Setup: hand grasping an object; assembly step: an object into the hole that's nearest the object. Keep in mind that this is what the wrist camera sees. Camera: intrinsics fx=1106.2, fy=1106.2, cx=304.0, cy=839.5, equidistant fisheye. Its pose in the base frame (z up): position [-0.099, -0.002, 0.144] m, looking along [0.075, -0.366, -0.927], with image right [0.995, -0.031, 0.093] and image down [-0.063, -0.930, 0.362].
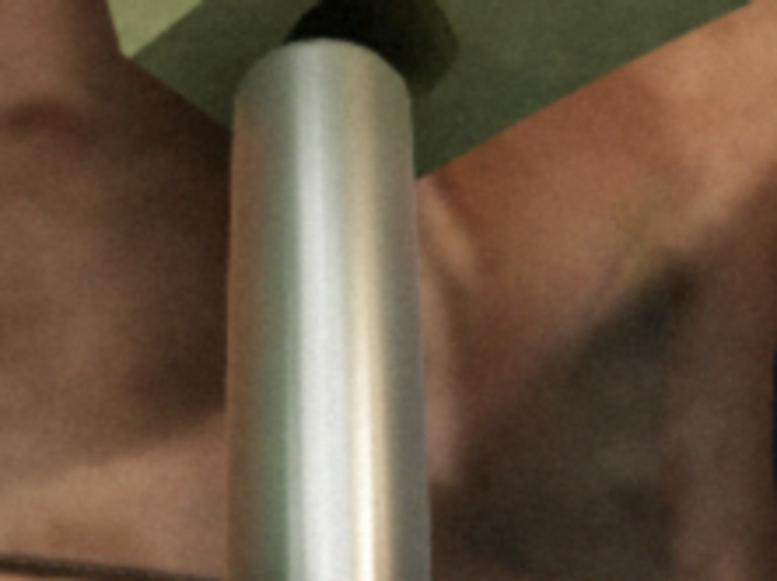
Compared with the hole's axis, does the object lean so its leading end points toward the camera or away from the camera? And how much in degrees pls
4° toward
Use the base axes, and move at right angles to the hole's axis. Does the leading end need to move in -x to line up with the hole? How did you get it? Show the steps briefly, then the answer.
Move right ≈ 2.8 mm, along [0.90, 0.35, 0.25]
Move away from the camera ≈ 1.5 mm, along [0.39, -0.44, -0.81]
x: 2.8 × 0.9 + 1.5 × 0.39 = 3.1 mm
So: no
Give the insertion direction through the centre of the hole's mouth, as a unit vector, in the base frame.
[-0.18, 0.82, -0.54]
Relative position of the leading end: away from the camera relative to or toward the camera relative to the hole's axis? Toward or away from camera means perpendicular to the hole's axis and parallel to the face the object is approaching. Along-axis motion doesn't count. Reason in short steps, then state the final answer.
Leading end at [321, 85], hole at [370, 54]
Gap along the axis ≈ 2.6 mm
Pushed straight in, it lands at [307, 54]
Its miss has a component of 22.9 px toward the camera
Scale that way ≈ 14.76 px/mm
Offset = 22.9 / 14.76 = 1.6 mm
So: toward
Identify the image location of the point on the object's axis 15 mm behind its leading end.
[325, 356]
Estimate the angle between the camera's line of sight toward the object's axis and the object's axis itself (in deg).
49
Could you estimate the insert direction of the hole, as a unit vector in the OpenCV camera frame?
[-0.25, -0.95, 0.19]
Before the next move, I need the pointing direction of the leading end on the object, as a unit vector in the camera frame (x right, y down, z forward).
[0.00, -1.00, 0.04]
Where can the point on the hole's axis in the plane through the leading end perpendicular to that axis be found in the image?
[386, 84]
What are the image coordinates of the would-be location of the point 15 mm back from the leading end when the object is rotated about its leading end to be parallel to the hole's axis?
[420, 318]
